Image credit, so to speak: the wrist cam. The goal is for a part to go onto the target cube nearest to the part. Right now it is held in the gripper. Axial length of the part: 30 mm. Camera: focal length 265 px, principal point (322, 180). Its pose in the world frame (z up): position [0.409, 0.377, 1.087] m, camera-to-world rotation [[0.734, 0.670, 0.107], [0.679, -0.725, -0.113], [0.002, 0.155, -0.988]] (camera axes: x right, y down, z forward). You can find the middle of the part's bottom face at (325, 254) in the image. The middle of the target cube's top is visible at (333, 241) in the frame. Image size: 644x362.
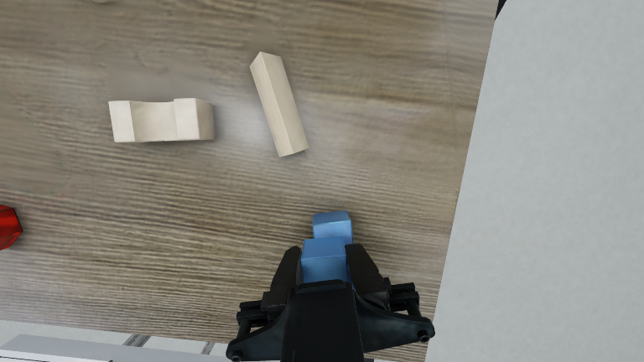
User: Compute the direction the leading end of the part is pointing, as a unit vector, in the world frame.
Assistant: [-0.04, 0.05, -1.00]

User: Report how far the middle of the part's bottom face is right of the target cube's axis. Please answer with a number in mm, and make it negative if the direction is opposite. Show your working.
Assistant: Leading end at (325, 254), target cube at (333, 241)
Gap along the axis ≈ 3.1 mm
Pushed straight on, it lands at (325, 252)
Its miss has a component of 9.5 px left
Scale that way ≈ 1.31 px/mm
Offset = 9.5 / 1.31 = 7.3 mm
Final answer: -7.3

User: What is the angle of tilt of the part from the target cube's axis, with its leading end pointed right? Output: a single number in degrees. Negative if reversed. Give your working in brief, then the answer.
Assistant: Leading end at (325, 254)
20 mm back along its center line: (325, 269)
If it were straight, that would be at (325, 267)
The difference has a component of 0.2 px left
At about 1.47 px/mm, that's 0.2 / 1.47 = 0.1 mm
Its rear end leans asin(0.1 / 20) = 0° that way
Final answer: 0

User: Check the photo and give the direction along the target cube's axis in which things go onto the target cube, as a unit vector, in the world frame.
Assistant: [0.00, 0.00, -1.00]

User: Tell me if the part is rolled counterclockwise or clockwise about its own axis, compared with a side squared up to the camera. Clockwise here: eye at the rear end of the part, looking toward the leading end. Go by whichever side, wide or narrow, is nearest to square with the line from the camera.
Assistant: Counterclockwise

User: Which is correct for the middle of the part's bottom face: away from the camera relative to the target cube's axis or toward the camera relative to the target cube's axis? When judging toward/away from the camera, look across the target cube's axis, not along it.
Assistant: Away

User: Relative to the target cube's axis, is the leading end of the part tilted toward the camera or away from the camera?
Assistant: Toward

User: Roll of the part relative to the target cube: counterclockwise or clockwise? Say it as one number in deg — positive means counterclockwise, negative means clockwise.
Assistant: -1

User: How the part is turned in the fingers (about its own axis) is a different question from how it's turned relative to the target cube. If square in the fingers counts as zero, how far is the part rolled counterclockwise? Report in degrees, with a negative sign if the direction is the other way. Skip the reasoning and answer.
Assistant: -1

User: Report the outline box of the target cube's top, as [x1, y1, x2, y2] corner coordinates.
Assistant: [311, 219, 355, 262]

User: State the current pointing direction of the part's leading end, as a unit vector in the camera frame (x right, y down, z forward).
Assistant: [0.00, -0.22, 0.98]

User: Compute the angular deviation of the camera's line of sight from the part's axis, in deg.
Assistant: 28°

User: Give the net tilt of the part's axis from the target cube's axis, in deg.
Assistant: 4°
